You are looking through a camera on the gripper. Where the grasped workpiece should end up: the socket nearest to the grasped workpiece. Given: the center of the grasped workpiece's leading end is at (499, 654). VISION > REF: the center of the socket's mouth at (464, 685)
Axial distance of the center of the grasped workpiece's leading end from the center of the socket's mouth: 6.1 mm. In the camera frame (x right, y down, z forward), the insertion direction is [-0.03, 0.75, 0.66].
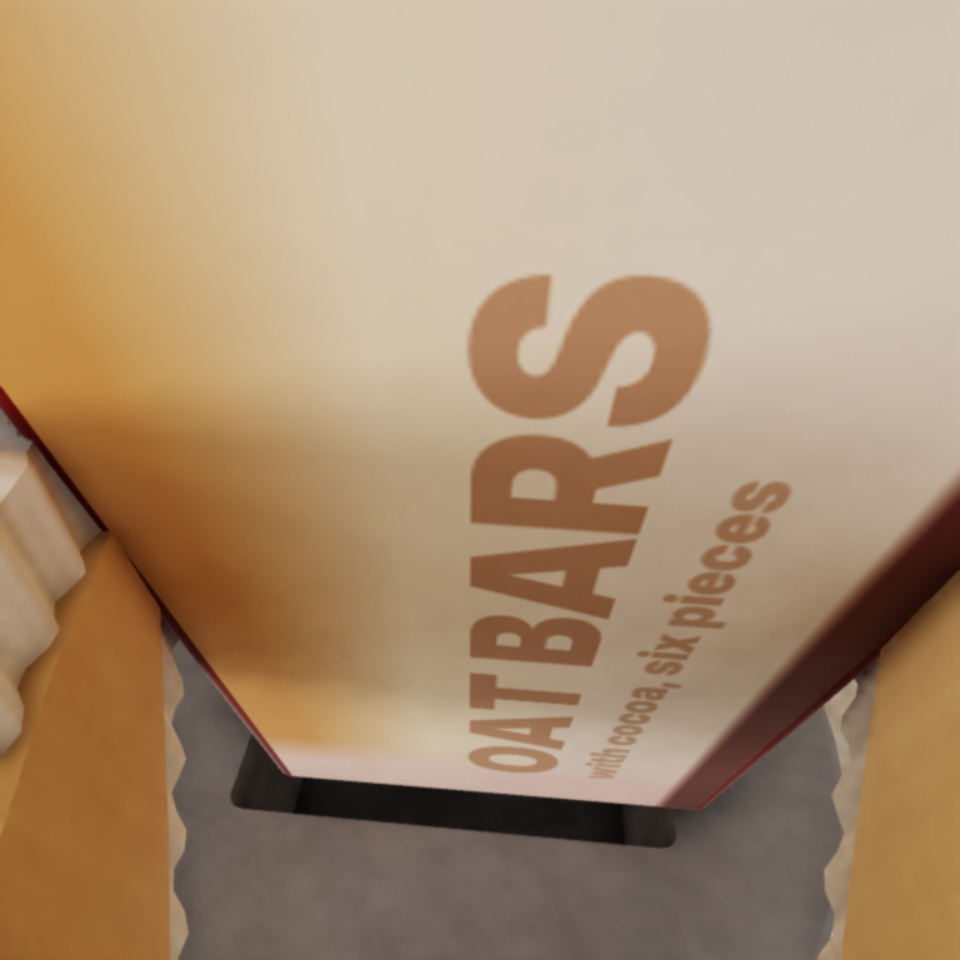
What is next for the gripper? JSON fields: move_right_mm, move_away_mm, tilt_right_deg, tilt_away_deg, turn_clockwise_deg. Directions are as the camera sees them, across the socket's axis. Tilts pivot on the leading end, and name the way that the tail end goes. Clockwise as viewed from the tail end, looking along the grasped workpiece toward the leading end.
{"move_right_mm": -5.3, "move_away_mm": -2.1, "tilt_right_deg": 0, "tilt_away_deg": 11, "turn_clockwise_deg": 0}

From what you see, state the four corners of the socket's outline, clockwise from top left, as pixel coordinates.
(310, 566), (644, 593), (678, 849), (225, 807)

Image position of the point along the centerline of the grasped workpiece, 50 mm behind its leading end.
(517, 453)

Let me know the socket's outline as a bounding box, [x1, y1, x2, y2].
[225, 566, 678, 849]

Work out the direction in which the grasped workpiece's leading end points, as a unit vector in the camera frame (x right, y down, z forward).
[-0.01, 0.61, 0.79]

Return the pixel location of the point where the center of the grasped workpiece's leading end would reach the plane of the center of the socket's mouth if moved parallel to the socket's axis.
(497, 675)

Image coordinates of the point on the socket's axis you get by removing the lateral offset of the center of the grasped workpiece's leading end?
(465, 663)
